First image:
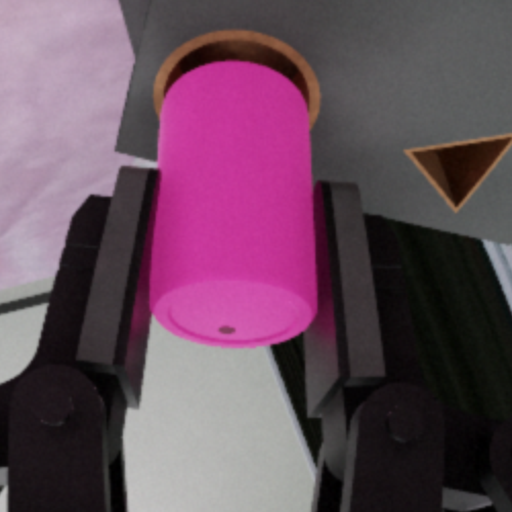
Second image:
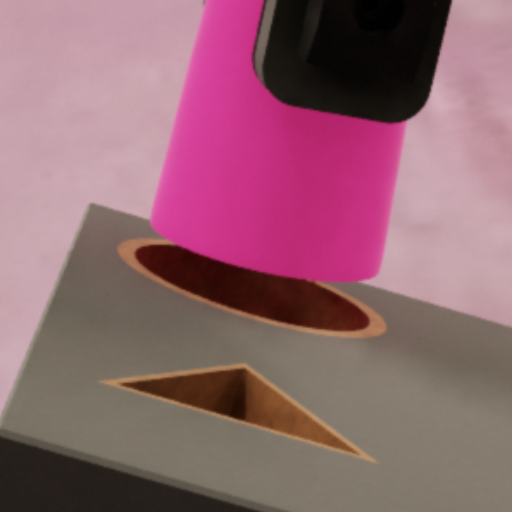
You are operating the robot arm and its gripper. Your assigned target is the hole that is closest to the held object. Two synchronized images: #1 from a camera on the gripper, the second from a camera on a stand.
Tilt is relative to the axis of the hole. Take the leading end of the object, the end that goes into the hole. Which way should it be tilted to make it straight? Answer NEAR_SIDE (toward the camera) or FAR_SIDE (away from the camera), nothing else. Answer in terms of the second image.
NEAR_SIDE

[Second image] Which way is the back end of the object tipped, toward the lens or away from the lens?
Toward the lens

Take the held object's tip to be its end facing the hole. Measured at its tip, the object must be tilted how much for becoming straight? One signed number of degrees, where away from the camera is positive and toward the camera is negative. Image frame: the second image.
-2°

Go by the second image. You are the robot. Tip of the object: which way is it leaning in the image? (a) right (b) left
a
